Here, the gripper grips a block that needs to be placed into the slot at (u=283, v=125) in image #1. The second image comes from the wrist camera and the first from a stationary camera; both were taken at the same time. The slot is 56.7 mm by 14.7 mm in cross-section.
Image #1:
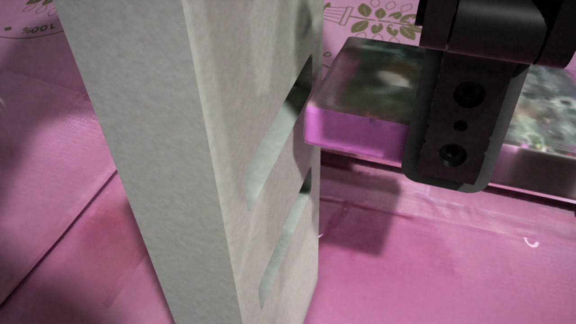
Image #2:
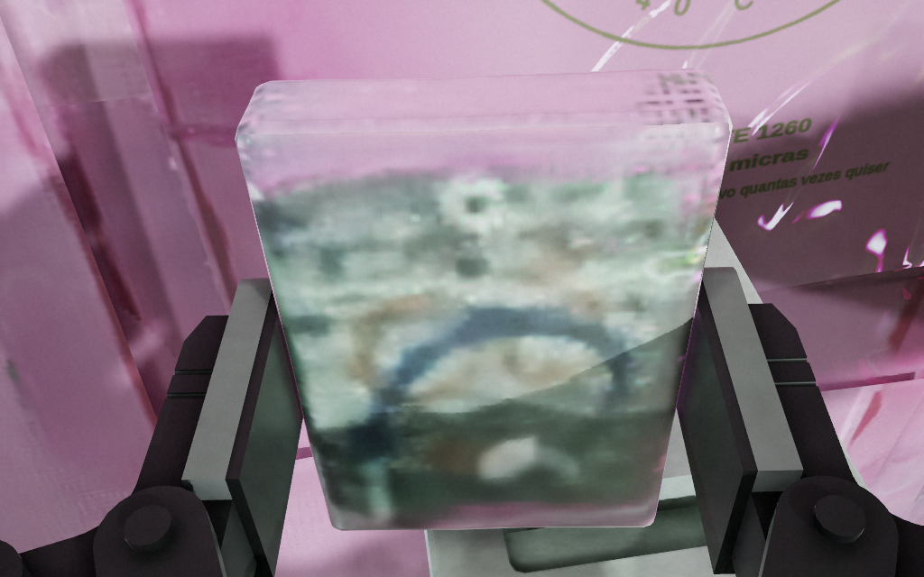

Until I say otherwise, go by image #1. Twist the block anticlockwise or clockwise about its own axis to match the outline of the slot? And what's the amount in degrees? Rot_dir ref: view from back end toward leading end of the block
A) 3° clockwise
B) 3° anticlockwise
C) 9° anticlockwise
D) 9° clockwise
C
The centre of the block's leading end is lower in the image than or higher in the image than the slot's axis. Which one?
Higher
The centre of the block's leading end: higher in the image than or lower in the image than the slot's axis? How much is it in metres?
Higher, 0.0147 m
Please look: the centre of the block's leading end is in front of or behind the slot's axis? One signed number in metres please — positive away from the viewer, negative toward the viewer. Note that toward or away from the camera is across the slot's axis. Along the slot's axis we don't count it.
0.0263
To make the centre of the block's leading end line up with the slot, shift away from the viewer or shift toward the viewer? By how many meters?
Toward, 0.0263 m
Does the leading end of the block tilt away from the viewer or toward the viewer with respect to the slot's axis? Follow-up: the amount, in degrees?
Toward, 1°
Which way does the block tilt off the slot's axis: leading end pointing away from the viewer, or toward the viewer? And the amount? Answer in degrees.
Toward, 1°
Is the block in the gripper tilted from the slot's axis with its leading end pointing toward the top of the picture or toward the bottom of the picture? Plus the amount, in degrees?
Up, 1°
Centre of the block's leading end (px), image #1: (326, 83)
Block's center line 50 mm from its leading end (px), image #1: (484, 112)
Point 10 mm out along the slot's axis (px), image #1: (317, 131)
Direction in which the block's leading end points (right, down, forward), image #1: [-0.95, -0.21, 0.23]
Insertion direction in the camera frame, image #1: [-0.95, -0.20, 0.25]
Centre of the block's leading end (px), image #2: (491, 500)
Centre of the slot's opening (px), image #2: (659, 514)
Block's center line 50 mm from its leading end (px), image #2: (486, 292)
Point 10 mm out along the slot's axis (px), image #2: (666, 482)
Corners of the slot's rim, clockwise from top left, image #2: (496, 502), (793, 460), (828, 527), (511, 575)
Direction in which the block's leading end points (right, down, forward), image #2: [0.04, 0.74, 0.67]
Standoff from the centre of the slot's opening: 0.0043 m
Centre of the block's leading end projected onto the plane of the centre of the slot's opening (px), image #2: (491, 514)
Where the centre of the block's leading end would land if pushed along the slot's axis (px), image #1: (313, 81)
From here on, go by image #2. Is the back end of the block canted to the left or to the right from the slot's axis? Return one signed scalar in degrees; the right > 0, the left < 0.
-1
